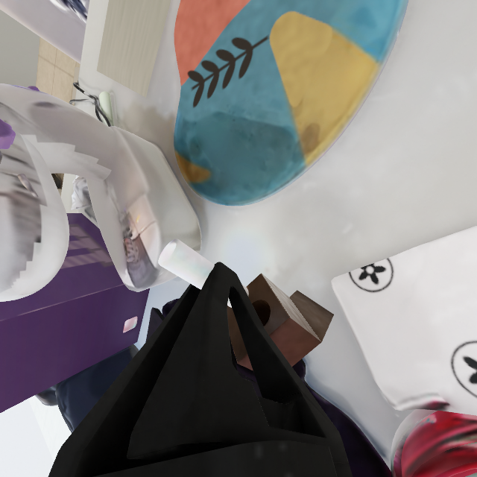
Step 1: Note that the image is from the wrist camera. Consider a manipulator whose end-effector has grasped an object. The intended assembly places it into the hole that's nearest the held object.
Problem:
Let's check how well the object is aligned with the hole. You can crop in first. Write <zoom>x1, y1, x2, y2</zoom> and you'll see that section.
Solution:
<zoom>160, 230, 300, 370</zoom>
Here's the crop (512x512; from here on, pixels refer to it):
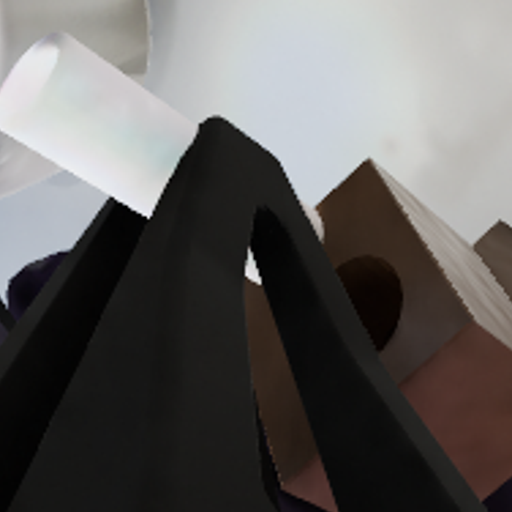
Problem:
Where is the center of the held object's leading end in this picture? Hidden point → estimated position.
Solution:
(288, 246)
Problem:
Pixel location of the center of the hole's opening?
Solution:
(353, 310)
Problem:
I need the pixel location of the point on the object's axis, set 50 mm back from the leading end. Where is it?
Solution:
(29, 77)
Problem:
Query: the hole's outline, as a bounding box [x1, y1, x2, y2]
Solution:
[308, 255, 402, 369]
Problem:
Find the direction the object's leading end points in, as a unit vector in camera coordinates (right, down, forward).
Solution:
[0.64, 0.56, 0.53]
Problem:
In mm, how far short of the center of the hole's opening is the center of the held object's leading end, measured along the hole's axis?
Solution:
18.1 mm
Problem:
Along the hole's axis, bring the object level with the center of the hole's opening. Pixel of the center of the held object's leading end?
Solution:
(357, 295)
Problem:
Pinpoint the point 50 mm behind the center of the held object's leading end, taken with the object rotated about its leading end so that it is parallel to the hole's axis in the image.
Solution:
(34, 65)
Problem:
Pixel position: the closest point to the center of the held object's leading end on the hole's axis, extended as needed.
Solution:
(284, 262)
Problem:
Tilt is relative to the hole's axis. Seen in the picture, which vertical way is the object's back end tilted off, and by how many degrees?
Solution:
Down, 2°
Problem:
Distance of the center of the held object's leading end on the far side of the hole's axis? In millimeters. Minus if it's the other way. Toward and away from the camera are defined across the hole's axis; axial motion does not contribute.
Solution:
1.0
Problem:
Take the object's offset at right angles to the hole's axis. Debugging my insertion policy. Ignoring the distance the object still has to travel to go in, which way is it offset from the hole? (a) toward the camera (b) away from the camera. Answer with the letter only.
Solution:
b
